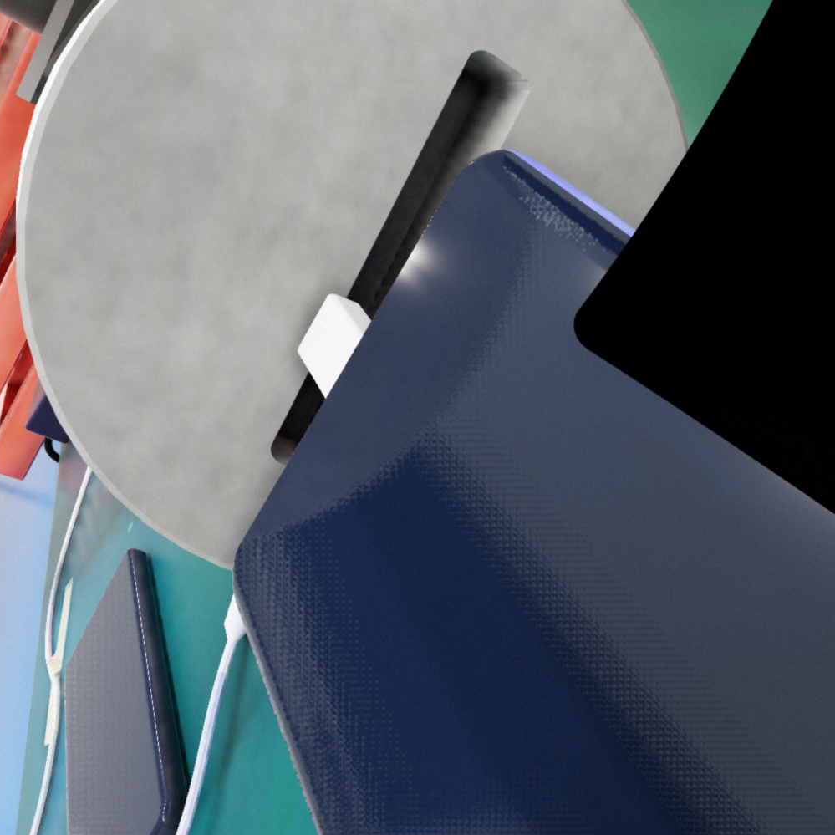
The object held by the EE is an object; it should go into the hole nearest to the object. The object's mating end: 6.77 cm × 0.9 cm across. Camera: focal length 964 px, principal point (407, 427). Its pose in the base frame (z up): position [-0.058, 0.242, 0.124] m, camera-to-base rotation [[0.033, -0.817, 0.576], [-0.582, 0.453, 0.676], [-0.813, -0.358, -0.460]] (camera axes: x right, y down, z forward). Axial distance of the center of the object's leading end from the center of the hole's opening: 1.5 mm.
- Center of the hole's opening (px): (397, 273)
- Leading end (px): (327, 326)
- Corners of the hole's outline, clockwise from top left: (476, 42), (534, 83), (326, 481), (265, 457)
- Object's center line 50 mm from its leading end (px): (464, 530)
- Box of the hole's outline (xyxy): [265, 42, 534, 481]
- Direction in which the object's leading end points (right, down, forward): [-0.37, -0.54, 0.75]
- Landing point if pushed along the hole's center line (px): (324, 324)
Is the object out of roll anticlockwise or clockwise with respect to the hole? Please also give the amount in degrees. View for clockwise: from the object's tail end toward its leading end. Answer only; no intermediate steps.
Anticlockwise, 2 deg
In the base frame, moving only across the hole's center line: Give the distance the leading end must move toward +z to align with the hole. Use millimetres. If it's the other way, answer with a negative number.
-7
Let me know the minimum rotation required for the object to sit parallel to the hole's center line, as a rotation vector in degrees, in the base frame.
[-6, 7, 11]
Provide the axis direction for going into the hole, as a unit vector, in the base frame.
[0.76, 0.65, 0.00]
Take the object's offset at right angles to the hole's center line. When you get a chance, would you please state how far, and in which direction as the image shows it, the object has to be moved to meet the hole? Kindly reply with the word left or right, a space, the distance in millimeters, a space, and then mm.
right 12 mm
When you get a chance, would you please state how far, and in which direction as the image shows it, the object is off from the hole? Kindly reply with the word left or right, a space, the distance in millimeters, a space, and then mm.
left 12 mm
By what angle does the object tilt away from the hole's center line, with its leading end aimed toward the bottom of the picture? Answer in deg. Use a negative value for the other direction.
-14
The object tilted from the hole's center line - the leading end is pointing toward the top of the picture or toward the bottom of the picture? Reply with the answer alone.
Up
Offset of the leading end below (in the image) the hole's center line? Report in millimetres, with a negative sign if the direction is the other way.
7
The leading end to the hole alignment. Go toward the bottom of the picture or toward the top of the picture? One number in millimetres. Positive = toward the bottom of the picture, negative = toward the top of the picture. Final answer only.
-7
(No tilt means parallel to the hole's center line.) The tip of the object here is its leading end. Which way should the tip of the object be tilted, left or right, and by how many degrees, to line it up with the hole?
Right, 2 degrees
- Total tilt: 14 deg
